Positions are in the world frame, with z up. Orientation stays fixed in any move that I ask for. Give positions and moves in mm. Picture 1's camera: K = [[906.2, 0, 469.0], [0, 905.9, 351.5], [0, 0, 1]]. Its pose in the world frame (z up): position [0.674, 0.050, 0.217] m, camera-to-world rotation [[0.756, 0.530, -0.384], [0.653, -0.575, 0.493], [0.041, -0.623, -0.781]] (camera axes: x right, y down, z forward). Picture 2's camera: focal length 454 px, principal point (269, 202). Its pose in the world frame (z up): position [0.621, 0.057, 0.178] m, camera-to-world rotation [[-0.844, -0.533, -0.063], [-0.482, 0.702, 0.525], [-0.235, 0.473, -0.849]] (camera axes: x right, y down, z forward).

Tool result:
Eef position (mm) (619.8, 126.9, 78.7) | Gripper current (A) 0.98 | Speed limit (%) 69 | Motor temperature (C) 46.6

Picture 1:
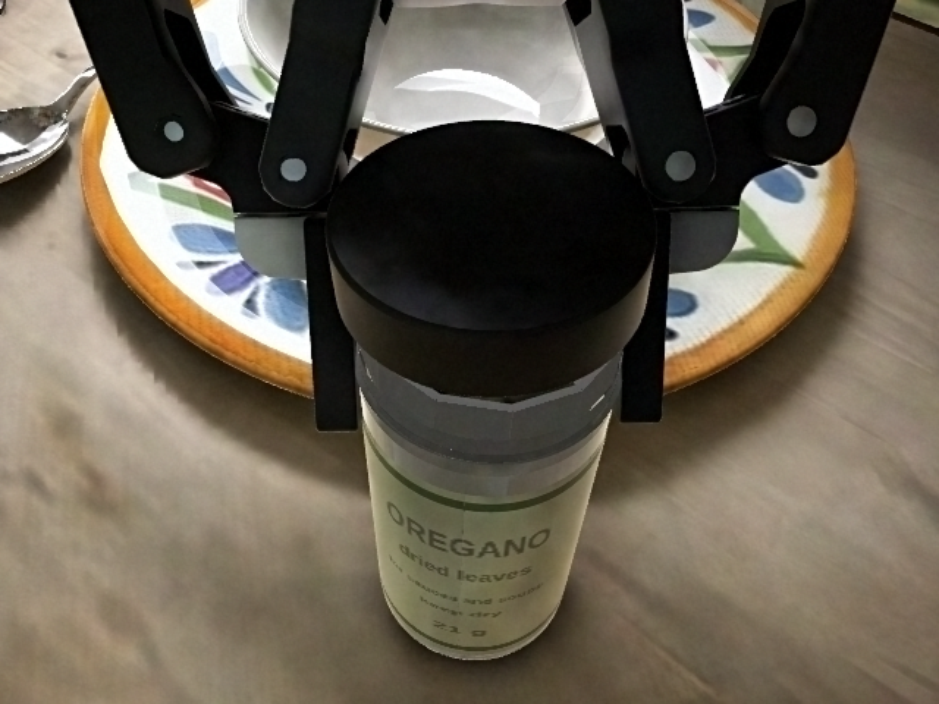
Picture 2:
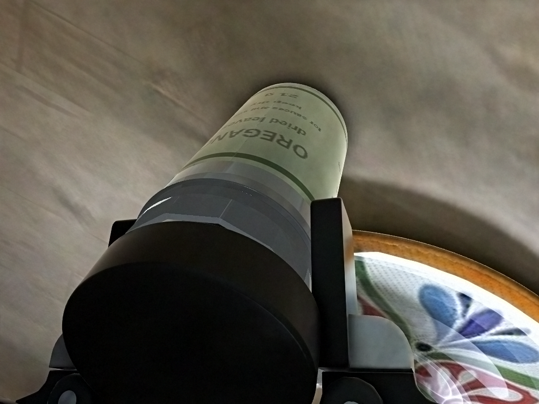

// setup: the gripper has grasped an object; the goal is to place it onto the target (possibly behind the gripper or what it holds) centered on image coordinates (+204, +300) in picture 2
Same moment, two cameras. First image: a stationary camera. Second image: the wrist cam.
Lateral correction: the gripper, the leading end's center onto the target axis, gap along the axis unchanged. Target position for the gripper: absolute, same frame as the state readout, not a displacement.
(621.8, 125.4, 78.7)
